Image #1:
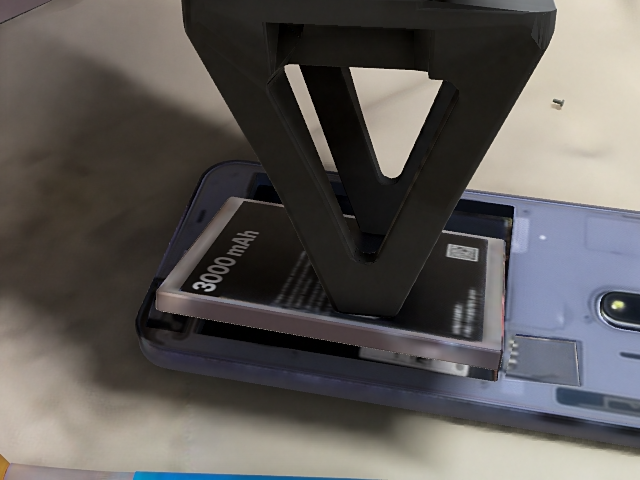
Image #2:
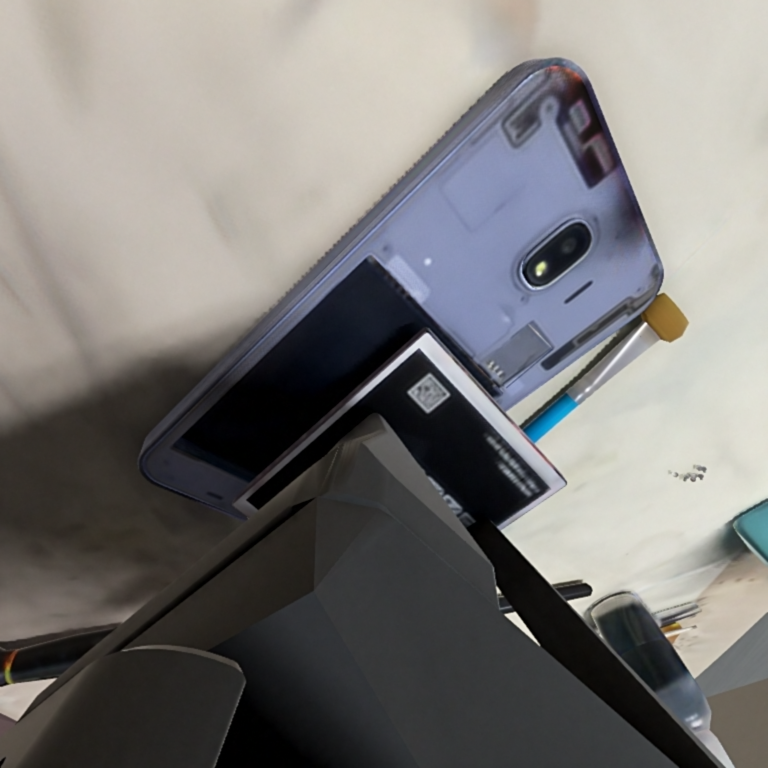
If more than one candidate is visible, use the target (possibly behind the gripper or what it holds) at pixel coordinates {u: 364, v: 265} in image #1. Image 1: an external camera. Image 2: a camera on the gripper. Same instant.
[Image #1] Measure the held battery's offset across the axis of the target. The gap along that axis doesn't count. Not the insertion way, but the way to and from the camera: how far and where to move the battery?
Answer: 19.7 mm farther from the camera
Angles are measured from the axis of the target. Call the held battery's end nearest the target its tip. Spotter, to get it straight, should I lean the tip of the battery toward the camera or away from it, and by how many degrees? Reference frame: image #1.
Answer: Away from the camera, 21°
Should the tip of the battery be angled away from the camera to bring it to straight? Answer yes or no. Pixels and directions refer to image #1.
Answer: yes
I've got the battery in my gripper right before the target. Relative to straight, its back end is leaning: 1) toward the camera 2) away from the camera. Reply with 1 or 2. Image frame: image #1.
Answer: 2
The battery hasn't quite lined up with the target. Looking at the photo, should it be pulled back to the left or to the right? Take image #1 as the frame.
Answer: It should be pulled back to the right.
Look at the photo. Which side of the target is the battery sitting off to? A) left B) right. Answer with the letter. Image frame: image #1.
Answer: A
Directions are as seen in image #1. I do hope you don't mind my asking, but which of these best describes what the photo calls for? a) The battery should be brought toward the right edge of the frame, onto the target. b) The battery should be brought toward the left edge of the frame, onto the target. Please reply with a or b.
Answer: a
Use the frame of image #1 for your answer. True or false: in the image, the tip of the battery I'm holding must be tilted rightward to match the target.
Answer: True
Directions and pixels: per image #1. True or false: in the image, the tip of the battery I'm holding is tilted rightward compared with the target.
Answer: False
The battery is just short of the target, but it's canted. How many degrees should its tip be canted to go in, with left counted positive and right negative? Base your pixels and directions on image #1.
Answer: -5°
